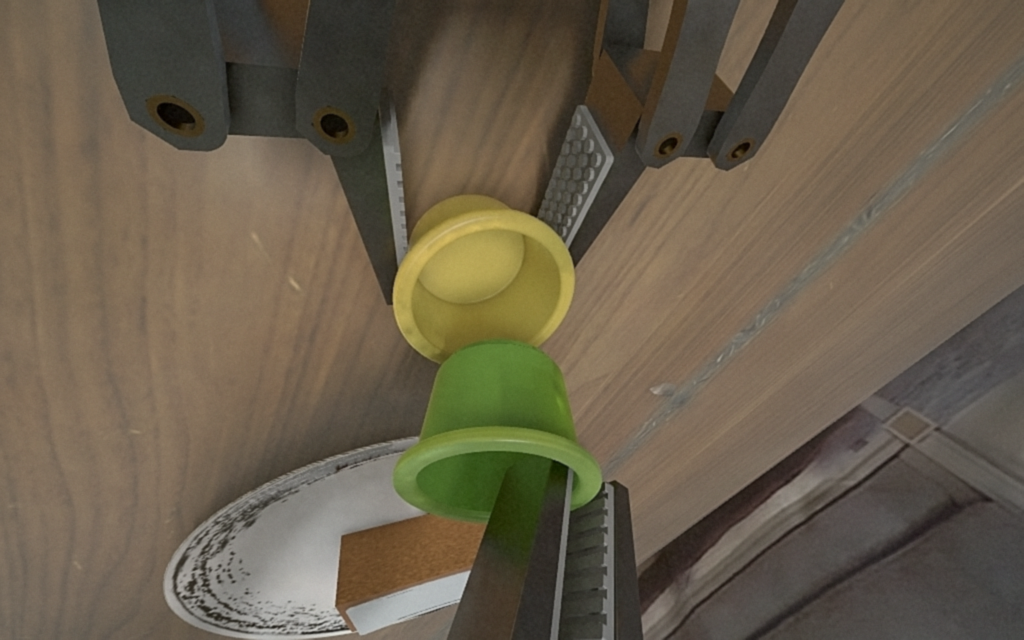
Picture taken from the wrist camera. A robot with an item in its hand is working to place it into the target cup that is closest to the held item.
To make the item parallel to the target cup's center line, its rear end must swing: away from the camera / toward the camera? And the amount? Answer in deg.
1° toward
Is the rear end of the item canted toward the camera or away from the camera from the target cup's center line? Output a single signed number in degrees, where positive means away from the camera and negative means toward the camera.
1
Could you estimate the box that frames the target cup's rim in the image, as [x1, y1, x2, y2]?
[411, 231, 562, 361]
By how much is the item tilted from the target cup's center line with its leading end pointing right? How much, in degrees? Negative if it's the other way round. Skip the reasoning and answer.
17
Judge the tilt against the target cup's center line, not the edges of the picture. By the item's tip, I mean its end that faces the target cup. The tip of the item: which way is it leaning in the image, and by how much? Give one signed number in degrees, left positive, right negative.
-17°
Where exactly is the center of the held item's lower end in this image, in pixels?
(500, 378)
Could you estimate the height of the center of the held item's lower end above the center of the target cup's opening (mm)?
9
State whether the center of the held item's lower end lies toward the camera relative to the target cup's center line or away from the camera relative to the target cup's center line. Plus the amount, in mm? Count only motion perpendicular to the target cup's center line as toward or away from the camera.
22 mm away
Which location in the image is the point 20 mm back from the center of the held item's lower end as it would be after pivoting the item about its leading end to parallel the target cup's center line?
(519, 430)
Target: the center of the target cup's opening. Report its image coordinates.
(491, 304)
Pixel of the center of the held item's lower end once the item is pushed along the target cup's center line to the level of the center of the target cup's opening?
(493, 359)
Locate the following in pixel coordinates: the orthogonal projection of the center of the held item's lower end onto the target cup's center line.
(498, 321)
